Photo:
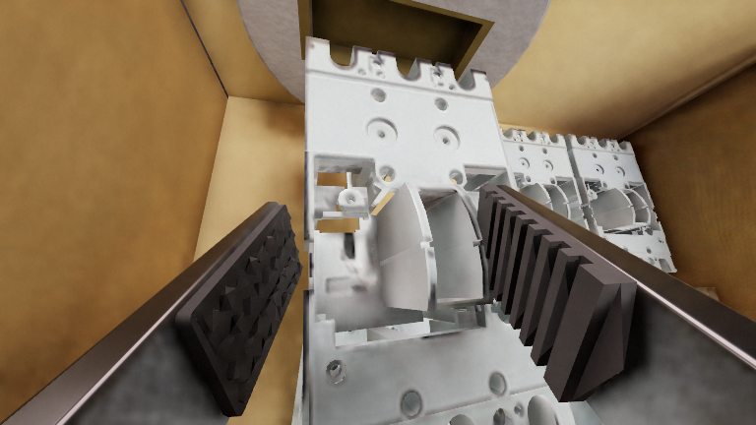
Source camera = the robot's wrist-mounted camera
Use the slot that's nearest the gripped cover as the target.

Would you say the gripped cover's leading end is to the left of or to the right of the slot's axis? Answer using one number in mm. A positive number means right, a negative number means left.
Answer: -0.2
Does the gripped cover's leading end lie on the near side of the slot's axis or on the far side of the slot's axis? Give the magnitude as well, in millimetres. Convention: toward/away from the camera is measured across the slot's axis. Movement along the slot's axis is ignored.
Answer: Far side, 0.6 mm
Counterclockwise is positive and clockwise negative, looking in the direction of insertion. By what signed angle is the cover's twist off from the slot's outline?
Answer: -3°
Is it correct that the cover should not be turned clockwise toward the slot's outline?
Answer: Yes
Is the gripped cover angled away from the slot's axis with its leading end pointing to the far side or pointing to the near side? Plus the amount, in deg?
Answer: Near side, 1°
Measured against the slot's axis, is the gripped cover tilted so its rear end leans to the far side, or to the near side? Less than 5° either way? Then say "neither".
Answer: neither
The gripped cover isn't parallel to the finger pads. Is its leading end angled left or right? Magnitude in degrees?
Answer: Left, 1°
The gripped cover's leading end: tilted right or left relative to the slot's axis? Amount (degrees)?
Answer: Left, 5°
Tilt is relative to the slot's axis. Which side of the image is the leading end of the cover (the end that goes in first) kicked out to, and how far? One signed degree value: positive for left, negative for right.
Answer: 5°
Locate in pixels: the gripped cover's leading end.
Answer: (392, 87)
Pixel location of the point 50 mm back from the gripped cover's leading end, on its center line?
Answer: (404, 190)
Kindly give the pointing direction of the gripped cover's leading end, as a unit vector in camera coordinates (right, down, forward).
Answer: [-0.08, -0.95, 0.30]
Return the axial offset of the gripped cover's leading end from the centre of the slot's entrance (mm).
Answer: 27.2 mm
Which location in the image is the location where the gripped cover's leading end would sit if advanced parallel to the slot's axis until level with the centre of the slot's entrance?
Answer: (391, 43)
